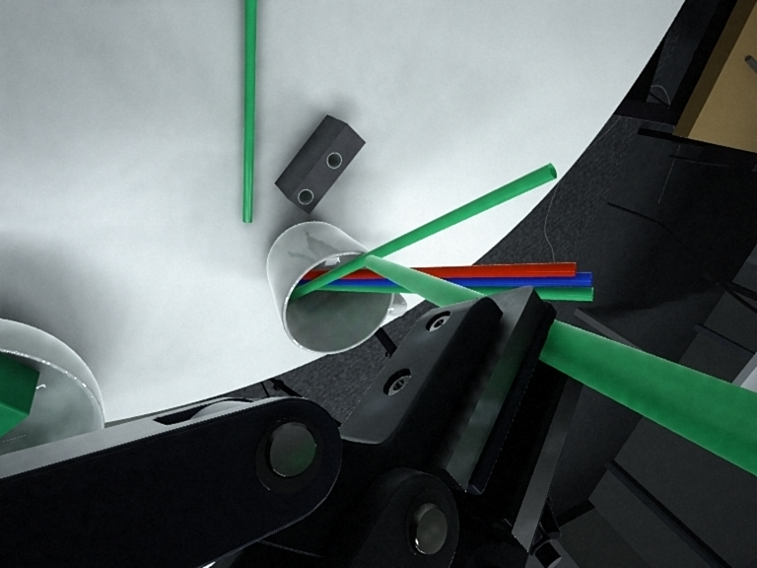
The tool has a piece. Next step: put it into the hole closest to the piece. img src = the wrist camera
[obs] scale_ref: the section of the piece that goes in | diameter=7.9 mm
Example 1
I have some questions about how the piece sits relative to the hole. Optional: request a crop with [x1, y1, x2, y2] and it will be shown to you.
[250, 160, 410, 320]
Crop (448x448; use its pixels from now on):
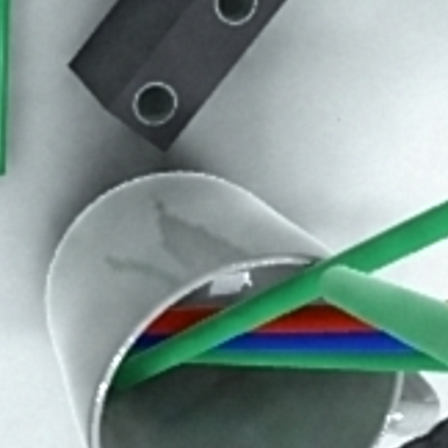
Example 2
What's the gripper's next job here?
Swing the piece's tail end 11° right and 23° down in the image, pivoting on its leading end. Shift the piece 0.0018 m left and 0.0013 m up in the image. Then push it straight in.
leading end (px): (337, 284)
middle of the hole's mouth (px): (155, 104)
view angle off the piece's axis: 14°
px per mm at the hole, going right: 3.5
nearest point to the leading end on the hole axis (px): (329, 281)
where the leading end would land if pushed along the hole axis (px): (162, 107)
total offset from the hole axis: 0.0022 m
